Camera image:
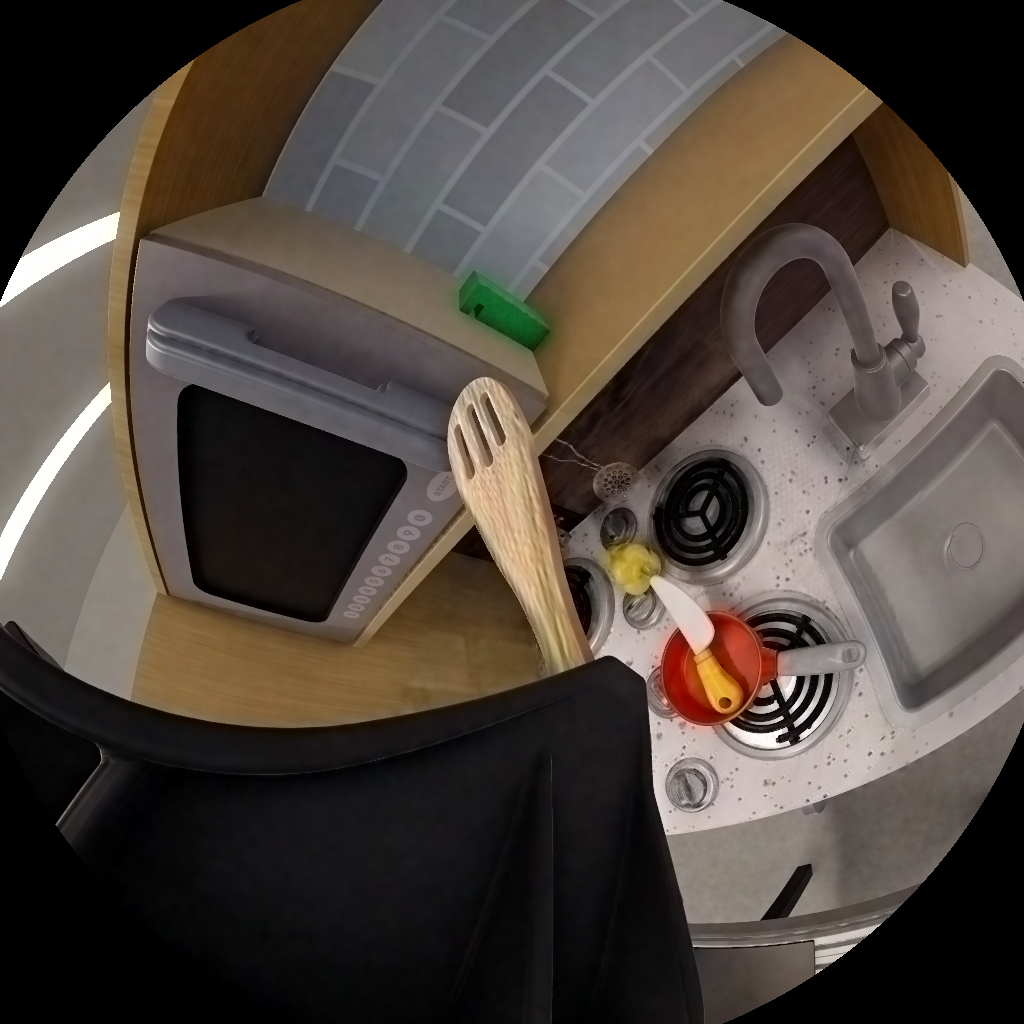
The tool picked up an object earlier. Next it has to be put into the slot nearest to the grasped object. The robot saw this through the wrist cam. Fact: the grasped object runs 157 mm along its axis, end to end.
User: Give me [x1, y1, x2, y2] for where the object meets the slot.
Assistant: [170, 190, 730, 750]
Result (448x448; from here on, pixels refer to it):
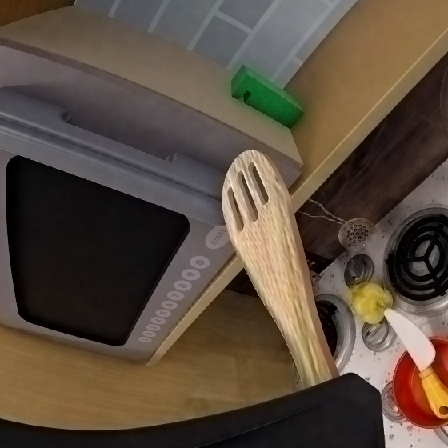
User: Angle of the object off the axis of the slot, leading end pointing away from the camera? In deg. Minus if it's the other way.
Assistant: -8
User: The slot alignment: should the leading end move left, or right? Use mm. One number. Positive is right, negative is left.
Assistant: 3.2
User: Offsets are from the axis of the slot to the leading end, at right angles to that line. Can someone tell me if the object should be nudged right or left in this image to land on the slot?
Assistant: It should be nudged right.
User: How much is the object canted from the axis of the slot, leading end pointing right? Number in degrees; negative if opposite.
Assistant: -7
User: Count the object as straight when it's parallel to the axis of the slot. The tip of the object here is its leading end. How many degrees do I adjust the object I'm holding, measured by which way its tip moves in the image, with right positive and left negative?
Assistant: 7°
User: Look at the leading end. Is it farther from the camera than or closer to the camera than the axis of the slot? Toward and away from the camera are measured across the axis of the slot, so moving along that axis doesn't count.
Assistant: Closer
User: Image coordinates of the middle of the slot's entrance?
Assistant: (234, 111)
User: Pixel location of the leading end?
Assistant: (236, 161)
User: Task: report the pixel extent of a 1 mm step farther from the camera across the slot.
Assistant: 1.4
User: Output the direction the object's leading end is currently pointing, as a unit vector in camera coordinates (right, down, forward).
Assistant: [-0.30, -0.78, 0.55]
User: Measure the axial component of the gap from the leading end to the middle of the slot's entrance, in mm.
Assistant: 78.2 mm
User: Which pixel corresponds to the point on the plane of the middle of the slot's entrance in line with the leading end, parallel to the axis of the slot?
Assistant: (228, 106)
